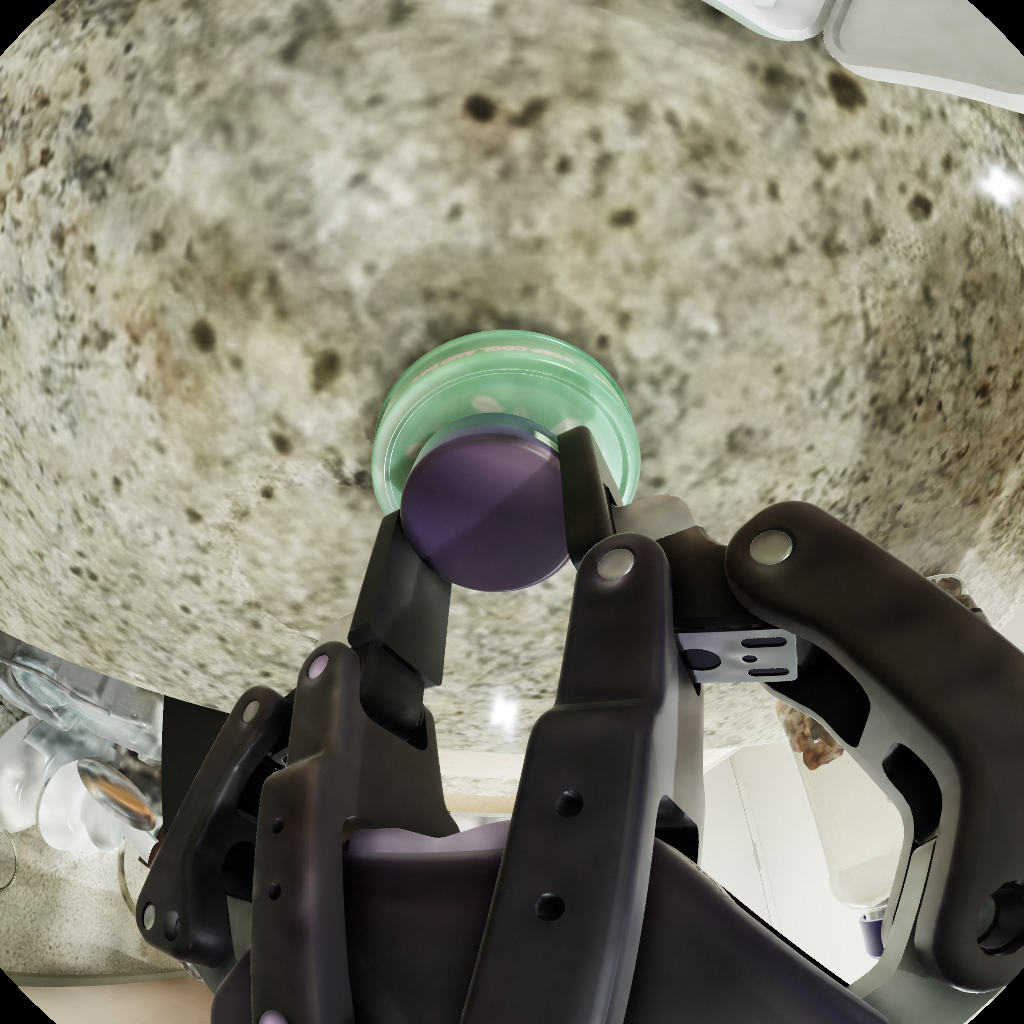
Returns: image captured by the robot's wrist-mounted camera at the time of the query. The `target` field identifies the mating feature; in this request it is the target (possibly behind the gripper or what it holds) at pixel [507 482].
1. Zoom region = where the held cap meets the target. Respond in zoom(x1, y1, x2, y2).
zoom(290, 180, 820, 710)
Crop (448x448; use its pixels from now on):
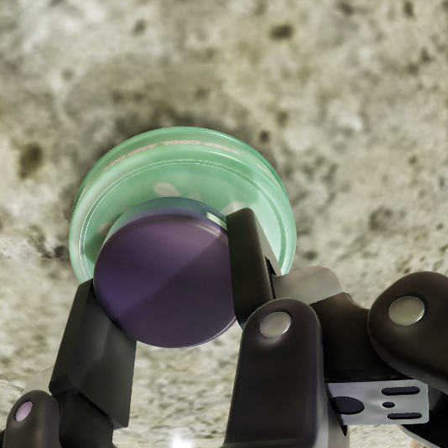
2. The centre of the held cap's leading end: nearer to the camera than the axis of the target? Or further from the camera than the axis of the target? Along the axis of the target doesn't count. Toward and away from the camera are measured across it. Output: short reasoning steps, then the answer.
Leading end at [173, 263], target at [183, 255]
Gap along the axis ≈ 7.3 mm
Pushed straight on, it lands at [173, 248]
Its miss has a component of 7.5 px nearer to the camera
Scale that way ≈ 2.8 px/mm
Offset = 7.5 / 2.8 = 2.7 mm
So: nearer
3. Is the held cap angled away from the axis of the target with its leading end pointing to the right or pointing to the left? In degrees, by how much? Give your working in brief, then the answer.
Leading end at [173, 263]
10 mm back along its center line: [171, 283]
If it were straight, that would be at [174, 287]
The difference has a component of 3.1 px to the left
At about 3.94 px/mm, that's 3.1 / 3.94 = 0.8 mm
Its back end leans asin(0.8 / 10) = 5° that way, so its leading end points to the right
So: right, 5°
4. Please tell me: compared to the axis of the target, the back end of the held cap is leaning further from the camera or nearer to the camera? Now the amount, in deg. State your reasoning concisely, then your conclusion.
If it were straight, the held cap would be seen about 37° from end-on
It's seen about 30° from end-on
Its back end leans 37 - 30 = 7° nearer to the camera, so its leading end points further from the camera
So: nearer, 7°
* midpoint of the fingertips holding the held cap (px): [175, 271]
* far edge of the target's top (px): [186, 334]
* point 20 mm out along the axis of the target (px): [186, 301]
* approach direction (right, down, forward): [-0.05, -0.64, 0.77]
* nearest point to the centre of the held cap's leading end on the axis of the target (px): [184, 271]
